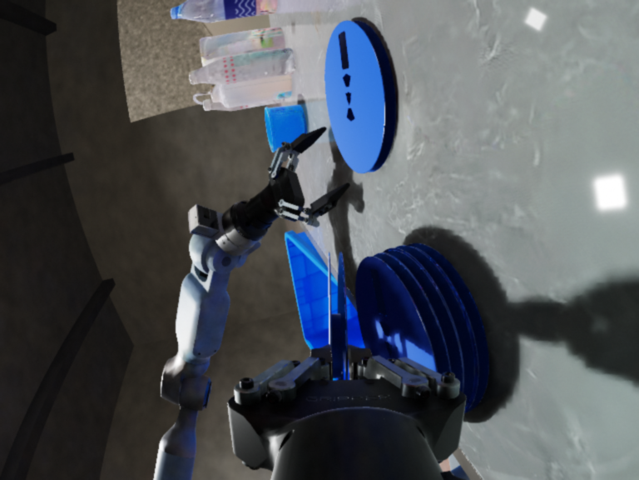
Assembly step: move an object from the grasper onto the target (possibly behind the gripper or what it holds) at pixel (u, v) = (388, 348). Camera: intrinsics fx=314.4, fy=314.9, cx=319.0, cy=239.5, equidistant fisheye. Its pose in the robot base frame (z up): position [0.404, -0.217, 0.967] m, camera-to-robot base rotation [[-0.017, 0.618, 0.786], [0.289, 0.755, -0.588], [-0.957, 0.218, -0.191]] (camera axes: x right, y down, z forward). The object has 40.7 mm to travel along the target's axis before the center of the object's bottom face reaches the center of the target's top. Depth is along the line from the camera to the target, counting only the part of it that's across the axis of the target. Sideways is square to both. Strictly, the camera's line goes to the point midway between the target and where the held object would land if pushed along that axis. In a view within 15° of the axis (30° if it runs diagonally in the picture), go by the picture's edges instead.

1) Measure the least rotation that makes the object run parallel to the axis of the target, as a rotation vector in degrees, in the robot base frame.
[-17, -2, 0]
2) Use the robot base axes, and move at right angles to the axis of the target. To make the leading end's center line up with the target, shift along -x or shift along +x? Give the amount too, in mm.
Hard to tell from this view: somewhere between 9.0 mm -x and 2.0 mm +x. A closer look or another angle would help.
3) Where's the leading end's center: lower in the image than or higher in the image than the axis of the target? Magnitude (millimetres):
Higher, 15.9 mm
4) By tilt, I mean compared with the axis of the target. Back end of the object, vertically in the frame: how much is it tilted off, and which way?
16°, up
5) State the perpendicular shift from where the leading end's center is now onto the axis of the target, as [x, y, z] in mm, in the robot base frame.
[-4.1, 17.6, 0.0]
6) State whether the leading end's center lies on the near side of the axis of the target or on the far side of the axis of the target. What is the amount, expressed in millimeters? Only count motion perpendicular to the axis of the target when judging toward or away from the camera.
Can't tell exactly from this view: somewhere between 2.0 mm to the far side and 15.0 mm to the far side. A closer look or another angle would help.
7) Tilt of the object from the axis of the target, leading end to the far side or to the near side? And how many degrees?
Near side, 7°
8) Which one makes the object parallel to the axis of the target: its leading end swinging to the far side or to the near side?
Far side
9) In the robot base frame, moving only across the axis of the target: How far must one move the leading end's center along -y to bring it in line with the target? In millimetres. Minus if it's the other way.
-17.6
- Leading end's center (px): (341, 345)
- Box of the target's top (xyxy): [355, 256, 439, 435]
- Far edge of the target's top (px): (366, 353)
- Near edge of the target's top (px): (428, 337)
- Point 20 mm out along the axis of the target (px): (369, 354)
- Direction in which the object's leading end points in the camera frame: [1.00, -0.01, -0.02]
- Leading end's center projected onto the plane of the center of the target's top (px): (381, 333)
